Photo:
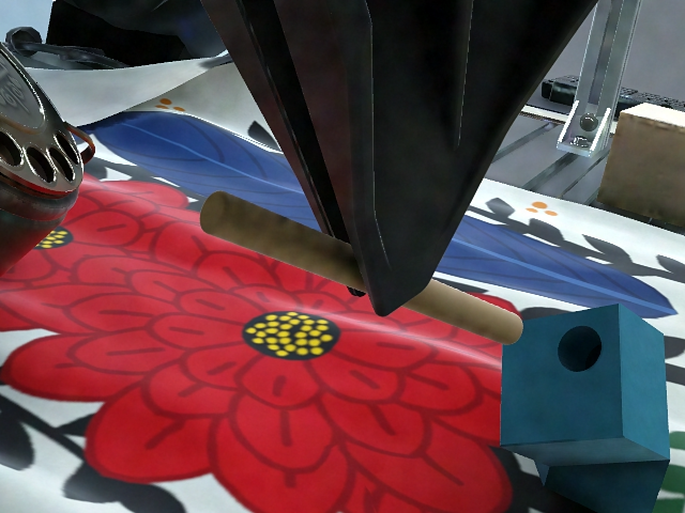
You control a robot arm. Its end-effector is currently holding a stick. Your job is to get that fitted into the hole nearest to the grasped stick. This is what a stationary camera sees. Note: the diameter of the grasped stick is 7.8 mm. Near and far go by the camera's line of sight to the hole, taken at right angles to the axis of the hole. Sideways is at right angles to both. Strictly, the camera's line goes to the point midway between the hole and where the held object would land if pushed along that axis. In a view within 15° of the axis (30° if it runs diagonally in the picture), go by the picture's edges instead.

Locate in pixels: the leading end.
[510, 329]

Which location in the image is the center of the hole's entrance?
[579, 348]

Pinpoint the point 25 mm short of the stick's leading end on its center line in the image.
[445, 303]

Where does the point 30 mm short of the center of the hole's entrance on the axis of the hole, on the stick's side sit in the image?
[517, 311]

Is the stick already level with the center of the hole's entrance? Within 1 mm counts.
No

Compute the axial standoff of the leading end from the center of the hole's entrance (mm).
29 mm

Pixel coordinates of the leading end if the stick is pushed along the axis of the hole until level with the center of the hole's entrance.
[570, 363]

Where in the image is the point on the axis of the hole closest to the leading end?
[519, 313]

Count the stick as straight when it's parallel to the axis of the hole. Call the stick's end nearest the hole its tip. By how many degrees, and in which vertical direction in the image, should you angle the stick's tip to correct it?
5° down

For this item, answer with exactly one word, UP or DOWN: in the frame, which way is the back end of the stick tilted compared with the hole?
DOWN
